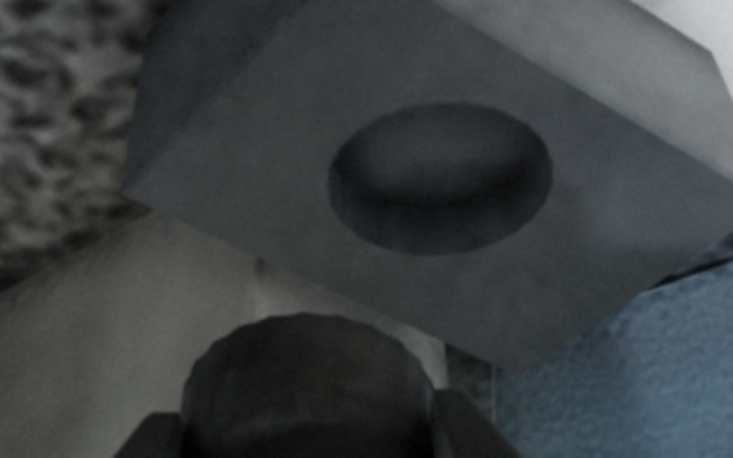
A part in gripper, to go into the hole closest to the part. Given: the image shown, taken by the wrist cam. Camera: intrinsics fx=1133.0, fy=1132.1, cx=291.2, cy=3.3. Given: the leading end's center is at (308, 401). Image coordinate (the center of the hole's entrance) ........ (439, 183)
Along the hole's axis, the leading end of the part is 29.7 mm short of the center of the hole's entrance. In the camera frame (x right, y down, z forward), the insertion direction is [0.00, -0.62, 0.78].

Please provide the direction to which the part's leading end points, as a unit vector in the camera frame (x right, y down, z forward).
[0.01, -0.48, 0.88]
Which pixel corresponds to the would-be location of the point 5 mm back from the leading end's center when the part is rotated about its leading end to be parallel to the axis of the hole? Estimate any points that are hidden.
(308, 447)
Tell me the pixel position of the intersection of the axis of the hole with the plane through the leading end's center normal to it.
(468, 402)
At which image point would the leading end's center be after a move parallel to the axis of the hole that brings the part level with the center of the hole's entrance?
(306, 182)
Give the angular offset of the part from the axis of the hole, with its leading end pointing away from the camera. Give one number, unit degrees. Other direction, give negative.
+10
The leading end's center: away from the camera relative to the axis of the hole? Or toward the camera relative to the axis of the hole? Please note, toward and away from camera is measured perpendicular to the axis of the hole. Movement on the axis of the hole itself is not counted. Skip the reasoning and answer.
toward
